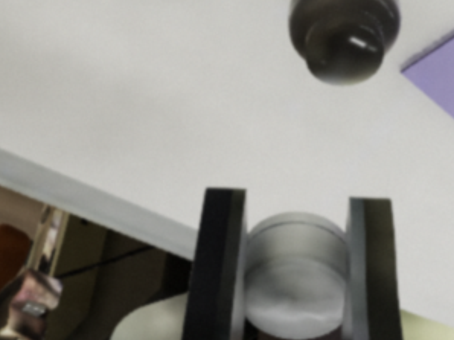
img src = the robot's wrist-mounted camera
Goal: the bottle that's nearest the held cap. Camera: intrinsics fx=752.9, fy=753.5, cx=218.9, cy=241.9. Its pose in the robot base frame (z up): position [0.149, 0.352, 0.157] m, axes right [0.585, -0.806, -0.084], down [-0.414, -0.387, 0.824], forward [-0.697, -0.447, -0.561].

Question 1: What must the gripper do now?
Tilt the held cap's tail end 15.5 deg away from the camera, pivoting on its leading end. Move the held cap 9.0 mm right and 14.3 mm towards the camera. Then slide it straight on.

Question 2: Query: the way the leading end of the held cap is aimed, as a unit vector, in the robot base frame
[-0.20, -0.18, -0.96]

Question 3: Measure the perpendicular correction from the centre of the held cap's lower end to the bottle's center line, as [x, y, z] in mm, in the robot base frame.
[16.7, 2.8, 0.0]

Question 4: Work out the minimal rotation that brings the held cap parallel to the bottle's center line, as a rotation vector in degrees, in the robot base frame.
[10, -12, 0]

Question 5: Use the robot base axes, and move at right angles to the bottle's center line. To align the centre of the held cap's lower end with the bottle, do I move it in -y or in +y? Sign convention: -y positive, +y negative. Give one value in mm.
-2.8
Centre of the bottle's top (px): [344, 57]
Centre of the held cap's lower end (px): [297, 253]
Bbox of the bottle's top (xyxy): [305, 26, 383, 86]
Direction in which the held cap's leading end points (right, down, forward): [0.11, -0.64, 0.76]
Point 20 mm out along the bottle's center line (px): [345, 129]
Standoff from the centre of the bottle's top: 39.5 mm
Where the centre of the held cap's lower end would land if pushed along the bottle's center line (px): [301, 107]
